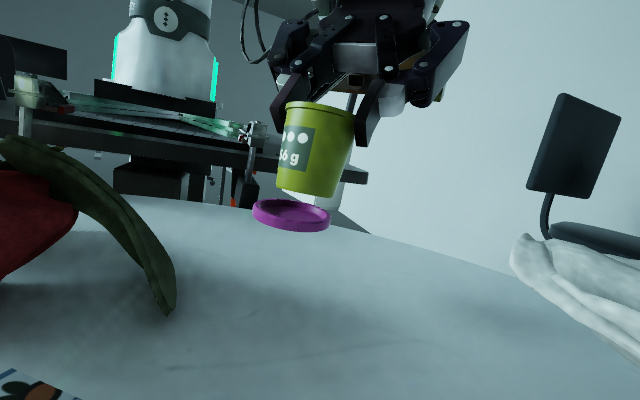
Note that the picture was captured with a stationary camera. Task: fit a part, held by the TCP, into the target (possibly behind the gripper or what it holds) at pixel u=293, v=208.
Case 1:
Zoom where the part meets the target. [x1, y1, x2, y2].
[220, 100, 380, 260]
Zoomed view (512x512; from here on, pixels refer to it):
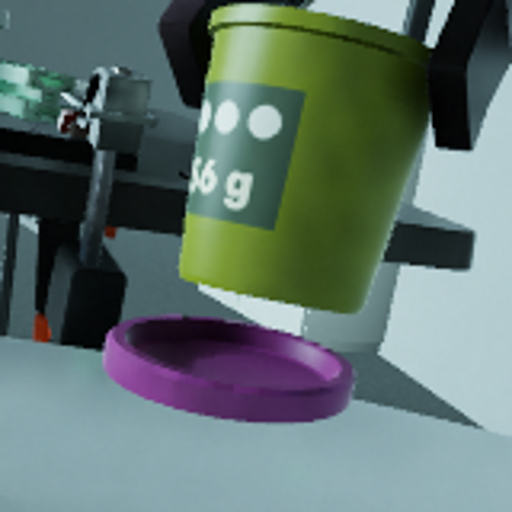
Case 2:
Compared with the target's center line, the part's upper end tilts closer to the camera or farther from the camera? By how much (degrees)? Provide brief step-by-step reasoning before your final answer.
If it were straight, the part would be seen about 79° from end-on
It's seen about 87° from end-on
Its upper end leans 87 - 79 = 8° farther from the camera, so its bottom points closer to the camera
Final answer: Farther, 8 degrees
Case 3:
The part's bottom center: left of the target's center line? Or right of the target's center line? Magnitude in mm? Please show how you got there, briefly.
Bottom at (271, 294), target at (234, 348)
Gap along the axis ≈ 12.3 mm
Pushed straight in, it lands at (260, 354)
Its miss has a component of 26.3 px right
Scale that way ≈ 5.04 px/mm
Offset = 26.3 / 5.04 = 5.2 mm
Final answer: Right, 5.2 mm
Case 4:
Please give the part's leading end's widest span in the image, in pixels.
189 px
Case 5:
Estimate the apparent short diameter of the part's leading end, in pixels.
12 px
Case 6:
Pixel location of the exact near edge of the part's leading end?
(271, 301)
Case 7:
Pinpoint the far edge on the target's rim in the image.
(240, 324)
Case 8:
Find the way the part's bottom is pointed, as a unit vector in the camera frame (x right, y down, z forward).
[-0.20, 0.98, 0.08]
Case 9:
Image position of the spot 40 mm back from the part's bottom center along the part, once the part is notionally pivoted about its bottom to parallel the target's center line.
(307, 88)
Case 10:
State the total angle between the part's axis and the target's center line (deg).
8 degrees
